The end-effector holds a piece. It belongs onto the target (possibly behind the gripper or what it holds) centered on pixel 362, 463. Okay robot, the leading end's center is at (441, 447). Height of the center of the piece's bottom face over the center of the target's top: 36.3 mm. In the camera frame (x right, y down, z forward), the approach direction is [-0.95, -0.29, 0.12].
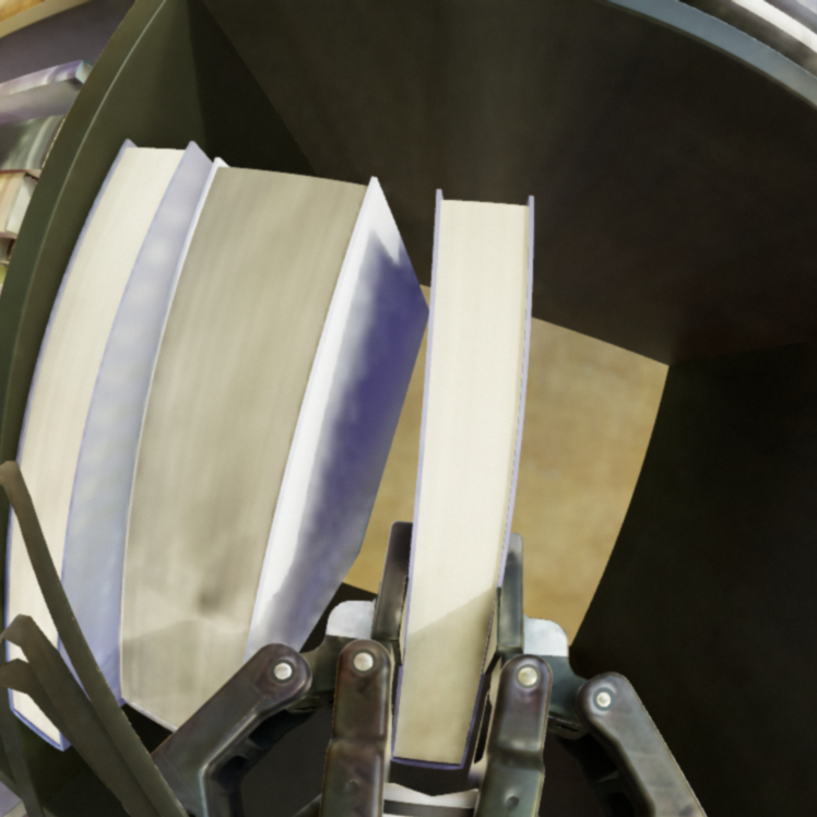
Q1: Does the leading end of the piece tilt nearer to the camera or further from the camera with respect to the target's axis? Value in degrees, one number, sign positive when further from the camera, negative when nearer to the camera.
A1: +3.6

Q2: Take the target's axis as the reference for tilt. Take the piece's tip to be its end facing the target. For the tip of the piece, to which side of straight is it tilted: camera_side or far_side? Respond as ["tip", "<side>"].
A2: ["tip", "far_side"]

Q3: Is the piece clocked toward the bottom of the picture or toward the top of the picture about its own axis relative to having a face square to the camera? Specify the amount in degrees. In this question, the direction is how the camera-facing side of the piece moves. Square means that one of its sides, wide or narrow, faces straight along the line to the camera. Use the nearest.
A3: 10.2 deg down

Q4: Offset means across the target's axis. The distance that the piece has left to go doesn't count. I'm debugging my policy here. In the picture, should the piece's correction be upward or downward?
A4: Downward

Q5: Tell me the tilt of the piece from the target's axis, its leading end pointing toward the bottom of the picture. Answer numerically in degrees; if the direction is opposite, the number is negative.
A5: +11.6

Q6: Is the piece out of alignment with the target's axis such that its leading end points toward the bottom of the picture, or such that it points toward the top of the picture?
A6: down

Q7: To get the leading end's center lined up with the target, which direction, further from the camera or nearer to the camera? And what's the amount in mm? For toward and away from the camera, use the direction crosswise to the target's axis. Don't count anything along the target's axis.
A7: Unclear from this view: probably between 4 mm nearer and 11 mm further. A closer look or another angle would help.

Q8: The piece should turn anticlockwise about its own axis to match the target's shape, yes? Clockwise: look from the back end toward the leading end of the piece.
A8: no

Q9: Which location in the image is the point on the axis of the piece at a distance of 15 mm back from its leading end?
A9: (471, 450)

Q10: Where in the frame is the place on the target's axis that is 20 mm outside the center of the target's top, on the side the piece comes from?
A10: (399, 475)

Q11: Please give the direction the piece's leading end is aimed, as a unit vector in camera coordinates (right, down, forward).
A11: [-0.98, -0.09, 0.16]

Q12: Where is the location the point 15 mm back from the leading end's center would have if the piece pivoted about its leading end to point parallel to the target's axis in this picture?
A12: (470, 456)

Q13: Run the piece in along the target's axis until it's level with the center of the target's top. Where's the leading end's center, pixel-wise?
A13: (372, 426)

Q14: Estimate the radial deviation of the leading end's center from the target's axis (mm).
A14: 20
